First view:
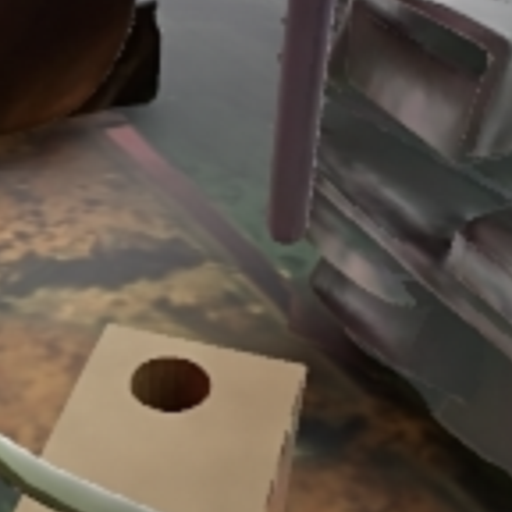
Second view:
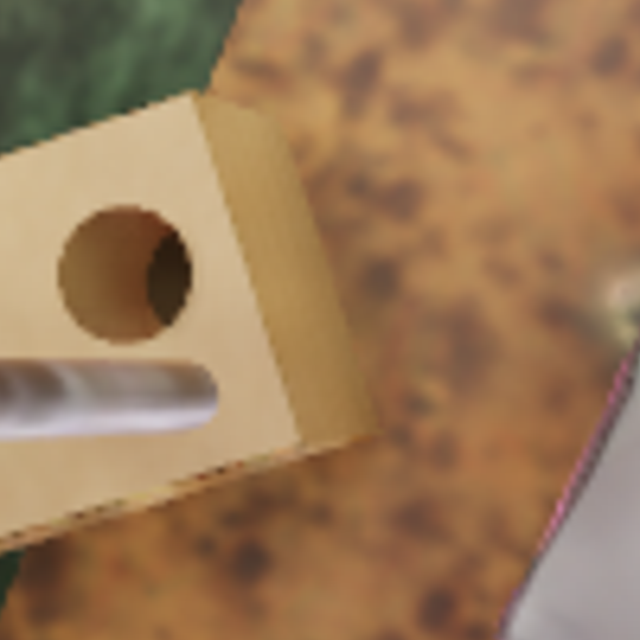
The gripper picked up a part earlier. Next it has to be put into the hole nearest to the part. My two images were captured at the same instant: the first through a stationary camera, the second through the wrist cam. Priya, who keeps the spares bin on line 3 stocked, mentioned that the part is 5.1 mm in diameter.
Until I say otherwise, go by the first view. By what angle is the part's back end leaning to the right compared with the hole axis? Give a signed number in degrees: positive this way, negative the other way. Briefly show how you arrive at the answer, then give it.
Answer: Leading end at (286, 233)
20 mm back along its center line: (300, 96)
If it were straight, that would be at (309, 90)
The difference has a component of 9.4 px to the left
At about 8.76 px/mm, that's 9.4 / 8.76 = 1.1 mm
Its back end leans asin(1.1 / 20) = 3° that way, so its leading end points to the right
=> -3
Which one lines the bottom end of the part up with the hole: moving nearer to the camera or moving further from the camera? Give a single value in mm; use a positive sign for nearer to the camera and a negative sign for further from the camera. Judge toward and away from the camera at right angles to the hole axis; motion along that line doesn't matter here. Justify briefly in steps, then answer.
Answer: The first view: leading end at (286, 233), hole at (170, 383)
The second view: leading end at (190, 395), hole at (124, 274)
Let g be the gap along the axis, d the offset away from the first view's camera, and s the offset to the right in the first view
s ≈ 12.8 mm
In the first view it looks 19.5 mm out along the axis: 0.74 g + 0.67 d - 0.04 s = 19.5
In the second view it looks -5.5 mm out along the axis: 0.22 g - 0.82 d - 0.53 s = -5.5
Solving: g = 22.9 mm, d = 4.6 mm
=> 4.6
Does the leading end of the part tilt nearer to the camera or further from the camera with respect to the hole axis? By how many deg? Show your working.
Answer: Leading end at (286, 233)
20 mm back along its center line: (300, 96)
If it were straight, that would be at (309, 90)
The difference has a component of 6.3 px nearer to the camera
At about 3.85 px/mm, that's 6.3 / 3.85 = 1.6 mm
Its back end leans asin(1.6 / 20) = 5° that way, so its leading end points further from the camera
=> further, 5°
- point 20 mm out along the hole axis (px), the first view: (178, 261)
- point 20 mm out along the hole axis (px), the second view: (65, 269)
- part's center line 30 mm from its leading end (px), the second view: (52, 397)
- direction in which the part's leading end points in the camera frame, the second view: [0.34, 0.07, 0.94]
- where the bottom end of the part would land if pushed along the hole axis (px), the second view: (249, 391)
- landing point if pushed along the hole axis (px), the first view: (266, 370)
